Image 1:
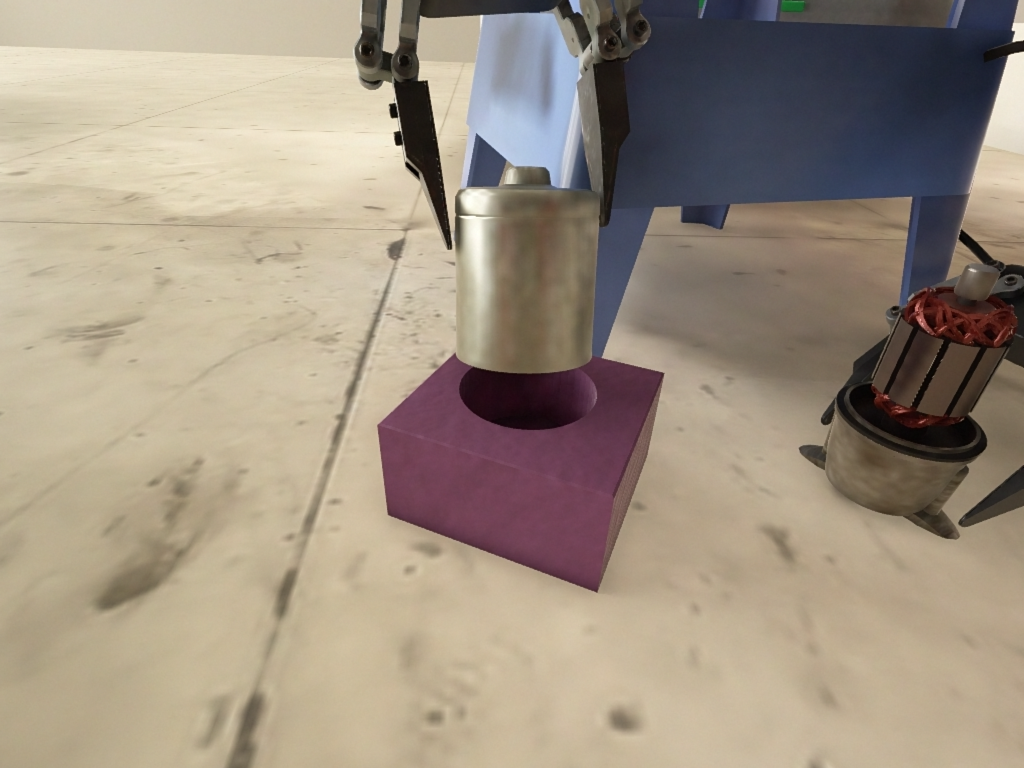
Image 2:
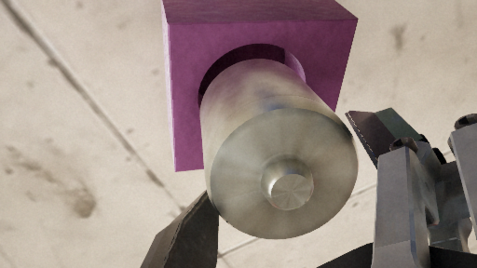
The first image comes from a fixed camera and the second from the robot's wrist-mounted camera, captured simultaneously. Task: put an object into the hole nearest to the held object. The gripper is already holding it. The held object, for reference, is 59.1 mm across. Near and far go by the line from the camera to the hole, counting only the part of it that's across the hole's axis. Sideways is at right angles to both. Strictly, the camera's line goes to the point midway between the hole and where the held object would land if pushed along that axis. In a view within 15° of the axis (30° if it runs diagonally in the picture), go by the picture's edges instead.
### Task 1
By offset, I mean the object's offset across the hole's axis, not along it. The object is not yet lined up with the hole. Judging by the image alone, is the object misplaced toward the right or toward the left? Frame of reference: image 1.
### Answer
Toward the left

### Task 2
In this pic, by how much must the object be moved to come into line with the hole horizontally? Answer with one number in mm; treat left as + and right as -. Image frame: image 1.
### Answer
-2.8 mm

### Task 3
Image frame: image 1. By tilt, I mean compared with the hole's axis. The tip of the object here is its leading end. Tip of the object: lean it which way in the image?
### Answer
Left

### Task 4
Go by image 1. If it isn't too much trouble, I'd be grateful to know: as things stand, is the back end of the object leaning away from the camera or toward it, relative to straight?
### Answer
Away

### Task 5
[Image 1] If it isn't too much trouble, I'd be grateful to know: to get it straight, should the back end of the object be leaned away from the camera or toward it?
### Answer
Toward
